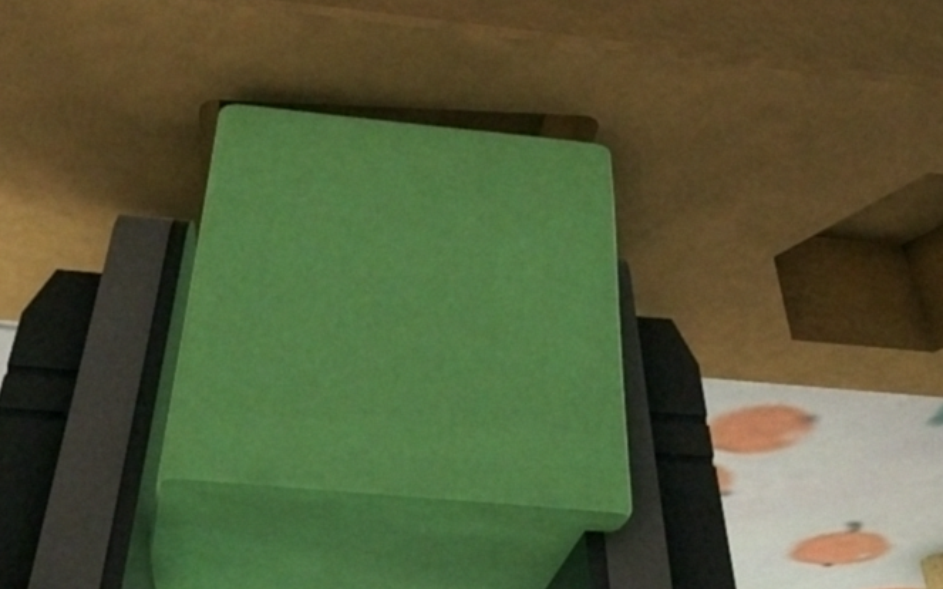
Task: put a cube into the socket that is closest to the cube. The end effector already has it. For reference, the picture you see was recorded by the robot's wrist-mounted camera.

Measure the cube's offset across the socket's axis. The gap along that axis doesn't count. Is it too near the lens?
Yes
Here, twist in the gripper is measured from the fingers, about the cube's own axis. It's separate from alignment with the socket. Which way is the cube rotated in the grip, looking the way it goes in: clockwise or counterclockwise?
clockwise
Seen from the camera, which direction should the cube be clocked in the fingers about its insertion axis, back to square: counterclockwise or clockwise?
counterclockwise
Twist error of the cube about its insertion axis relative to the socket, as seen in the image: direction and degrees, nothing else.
clockwise 5°
